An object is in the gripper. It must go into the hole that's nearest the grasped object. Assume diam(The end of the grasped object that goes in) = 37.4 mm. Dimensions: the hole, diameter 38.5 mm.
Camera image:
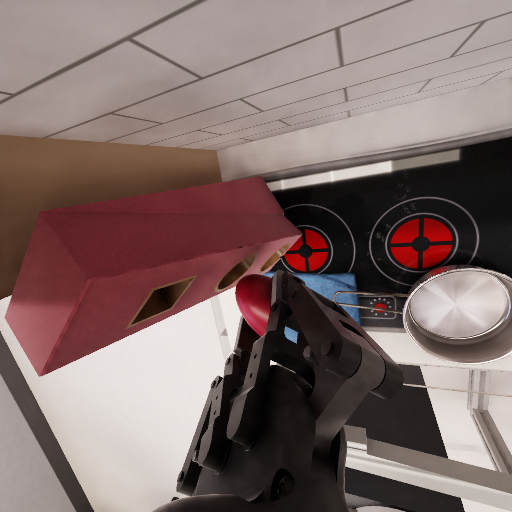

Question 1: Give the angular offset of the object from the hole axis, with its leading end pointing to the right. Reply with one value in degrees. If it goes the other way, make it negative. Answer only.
-6

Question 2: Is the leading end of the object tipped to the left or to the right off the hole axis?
Left

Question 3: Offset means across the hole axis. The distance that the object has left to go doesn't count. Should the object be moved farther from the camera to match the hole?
Yes

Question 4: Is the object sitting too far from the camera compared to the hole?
No

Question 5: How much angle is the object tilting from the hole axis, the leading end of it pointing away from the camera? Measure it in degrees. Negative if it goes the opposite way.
-8

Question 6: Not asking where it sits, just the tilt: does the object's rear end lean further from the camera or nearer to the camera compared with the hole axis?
Further
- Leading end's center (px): (239, 280)
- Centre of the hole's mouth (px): (237, 272)
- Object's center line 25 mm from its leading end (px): (265, 303)
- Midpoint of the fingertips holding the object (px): (270, 304)
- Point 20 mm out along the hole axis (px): (254, 291)
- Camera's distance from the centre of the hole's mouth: 20.3 cm
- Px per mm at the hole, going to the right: 1.3
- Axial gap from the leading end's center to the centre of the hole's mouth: 8.2 mm
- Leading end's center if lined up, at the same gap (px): (244, 280)
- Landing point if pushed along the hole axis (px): (232, 271)
